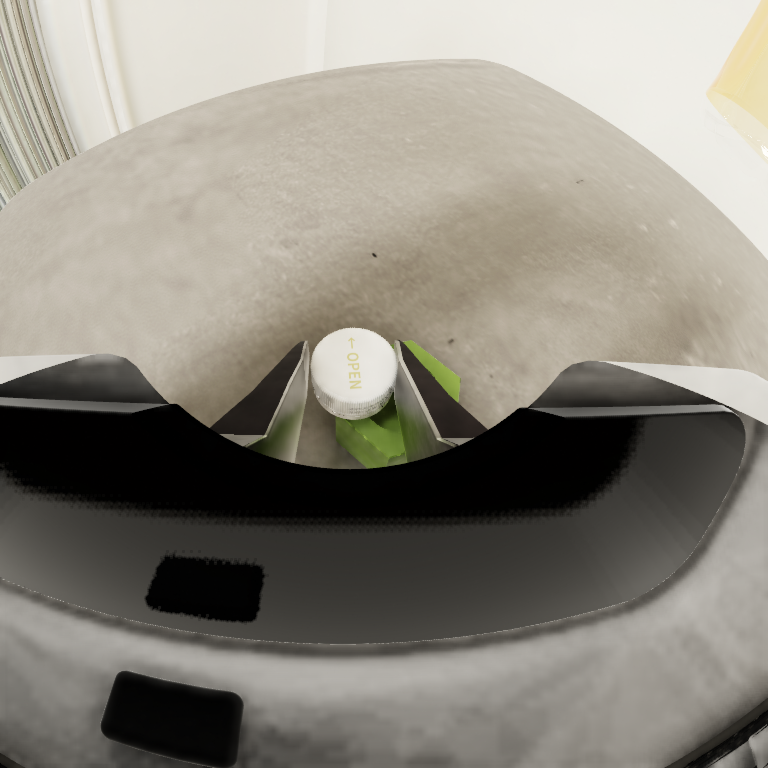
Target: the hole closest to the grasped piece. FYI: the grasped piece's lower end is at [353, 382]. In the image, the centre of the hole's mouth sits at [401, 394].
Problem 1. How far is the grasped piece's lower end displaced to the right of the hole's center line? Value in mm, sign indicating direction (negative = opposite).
-18.5
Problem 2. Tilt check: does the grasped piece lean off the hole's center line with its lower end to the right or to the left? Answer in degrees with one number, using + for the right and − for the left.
0.5
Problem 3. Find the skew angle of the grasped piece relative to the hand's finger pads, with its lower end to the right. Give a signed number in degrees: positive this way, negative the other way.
-0.7
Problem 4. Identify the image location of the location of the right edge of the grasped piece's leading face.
[392, 390]
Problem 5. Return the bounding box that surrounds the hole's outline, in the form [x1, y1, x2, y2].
[360, 358, 441, 432]
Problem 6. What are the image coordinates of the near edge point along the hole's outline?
[394, 432]
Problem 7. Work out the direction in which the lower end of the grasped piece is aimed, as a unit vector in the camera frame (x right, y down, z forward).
[-0.10, 0.45, 0.89]
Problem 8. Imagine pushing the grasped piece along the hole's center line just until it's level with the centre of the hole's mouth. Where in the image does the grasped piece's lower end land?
[353, 385]
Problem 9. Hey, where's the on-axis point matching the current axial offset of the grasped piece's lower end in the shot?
[402, 391]
